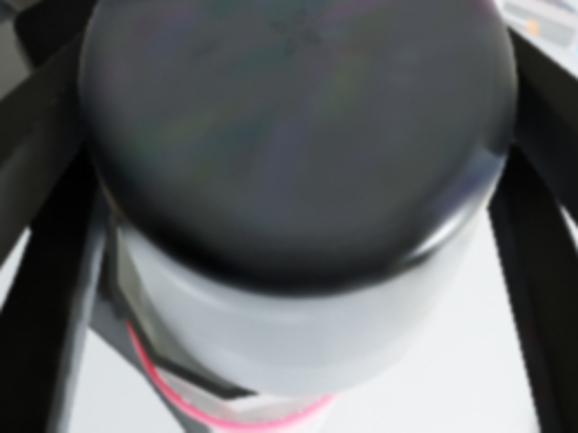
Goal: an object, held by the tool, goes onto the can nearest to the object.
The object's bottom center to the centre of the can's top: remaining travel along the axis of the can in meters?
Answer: Unclear from nearly end-on: probably 0.0000 to 0.0080 m. A look from the side would help.
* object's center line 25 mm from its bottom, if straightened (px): (296, 140)
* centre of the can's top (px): (247, 217)
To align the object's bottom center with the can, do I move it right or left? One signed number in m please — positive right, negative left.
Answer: -0.0082
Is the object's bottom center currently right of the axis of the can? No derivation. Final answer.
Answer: yes
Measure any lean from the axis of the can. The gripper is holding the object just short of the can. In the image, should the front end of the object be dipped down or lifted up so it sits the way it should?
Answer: up
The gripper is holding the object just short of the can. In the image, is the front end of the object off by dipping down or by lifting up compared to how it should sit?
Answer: down
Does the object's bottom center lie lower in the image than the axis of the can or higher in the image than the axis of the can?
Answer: higher
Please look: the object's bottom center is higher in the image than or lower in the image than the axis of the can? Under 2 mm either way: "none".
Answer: higher
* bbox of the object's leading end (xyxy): [132, 41, 459, 397]
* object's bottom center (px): (295, 190)
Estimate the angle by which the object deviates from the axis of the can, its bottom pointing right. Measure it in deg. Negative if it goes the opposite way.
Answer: 0
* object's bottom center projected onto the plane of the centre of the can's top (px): (295, 199)
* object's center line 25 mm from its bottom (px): (295, 124)
